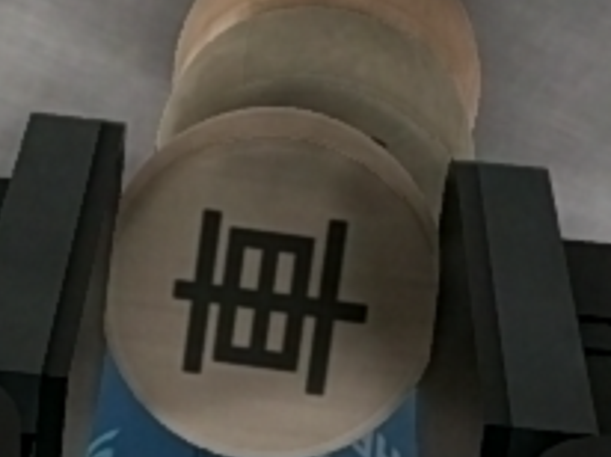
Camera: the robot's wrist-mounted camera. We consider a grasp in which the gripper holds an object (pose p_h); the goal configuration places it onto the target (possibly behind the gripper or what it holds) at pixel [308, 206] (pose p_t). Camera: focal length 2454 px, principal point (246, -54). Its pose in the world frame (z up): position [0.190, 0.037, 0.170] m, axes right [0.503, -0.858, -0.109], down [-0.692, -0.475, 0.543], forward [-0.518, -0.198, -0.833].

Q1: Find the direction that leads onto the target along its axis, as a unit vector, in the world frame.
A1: [0.00, 0.00, -1.00]
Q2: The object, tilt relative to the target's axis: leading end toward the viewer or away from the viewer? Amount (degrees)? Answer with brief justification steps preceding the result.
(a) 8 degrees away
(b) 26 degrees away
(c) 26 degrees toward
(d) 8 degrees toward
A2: Leading end at (272, 263)
10 mm back along its center line: (271, 299)
If it were straight, that would be at (258, 354)
The difference has a component of 46.5 px toward the viewer
At about 10.5 px/mm, that's 46.5 / 10.5 = 4.4 mm
Its back end leans asin(4.4 / 10) = 26° that way, so its leading end points away from the viewer
Answer: b
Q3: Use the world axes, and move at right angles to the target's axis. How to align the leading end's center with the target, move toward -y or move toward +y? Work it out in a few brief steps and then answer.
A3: Move to the right ≈ 2.1 mm, along [0.42, -0.91, 0.00]
Move away from the viewer ≈ 0.3 mm, along [-0.91, -0.42, 0.00]
y: 2.1 × -0.91 + 0.3 × -0.42 = -2.0 mm
Answer: -y
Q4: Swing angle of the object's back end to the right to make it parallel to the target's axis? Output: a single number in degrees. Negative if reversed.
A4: -2
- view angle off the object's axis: 15 degrees
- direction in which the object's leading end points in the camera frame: [0.02, -0.12, 0.99]
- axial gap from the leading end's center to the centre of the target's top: 7.7 mm
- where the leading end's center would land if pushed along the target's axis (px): (282, 199)
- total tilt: 26 degrees
